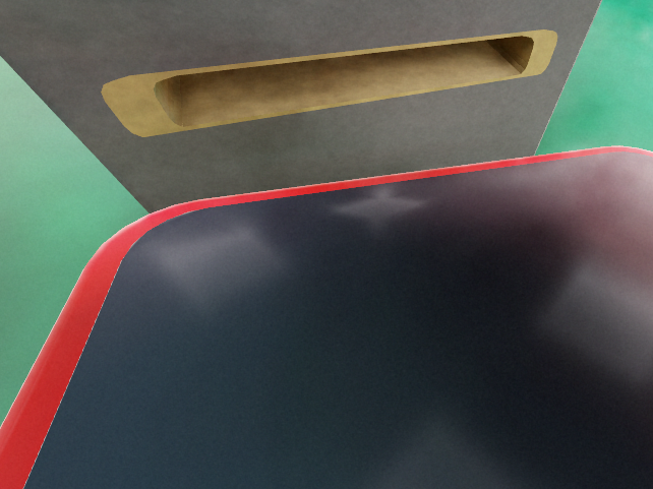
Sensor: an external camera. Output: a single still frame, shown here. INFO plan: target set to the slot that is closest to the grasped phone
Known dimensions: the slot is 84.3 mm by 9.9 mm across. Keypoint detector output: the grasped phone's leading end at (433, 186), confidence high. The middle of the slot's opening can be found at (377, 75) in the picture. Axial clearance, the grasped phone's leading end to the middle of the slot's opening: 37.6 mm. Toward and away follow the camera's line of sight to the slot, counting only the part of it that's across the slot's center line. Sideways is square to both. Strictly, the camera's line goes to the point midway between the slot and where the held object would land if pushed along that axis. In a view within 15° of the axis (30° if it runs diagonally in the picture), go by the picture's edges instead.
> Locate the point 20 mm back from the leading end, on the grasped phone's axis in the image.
(487, 276)

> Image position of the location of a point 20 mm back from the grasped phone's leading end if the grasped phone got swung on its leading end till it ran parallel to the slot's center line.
(495, 289)

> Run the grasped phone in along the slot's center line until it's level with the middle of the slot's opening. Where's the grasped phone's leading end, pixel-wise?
(362, 69)

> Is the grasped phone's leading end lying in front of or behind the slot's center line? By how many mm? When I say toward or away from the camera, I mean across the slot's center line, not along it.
3.3 mm in front

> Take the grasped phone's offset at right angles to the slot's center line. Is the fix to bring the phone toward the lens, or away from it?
Away from the lens, 3.3 mm.

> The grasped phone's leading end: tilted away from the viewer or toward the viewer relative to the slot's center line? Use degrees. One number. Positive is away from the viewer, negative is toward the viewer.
12

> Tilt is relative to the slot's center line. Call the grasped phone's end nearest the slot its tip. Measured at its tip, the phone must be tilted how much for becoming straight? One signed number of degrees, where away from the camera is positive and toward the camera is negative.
-12°

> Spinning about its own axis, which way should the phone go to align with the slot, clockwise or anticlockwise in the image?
It should go anticlockwise.

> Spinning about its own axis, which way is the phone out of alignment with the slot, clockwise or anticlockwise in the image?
It's out clockwise.

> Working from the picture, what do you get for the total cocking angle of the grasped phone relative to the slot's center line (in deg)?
12
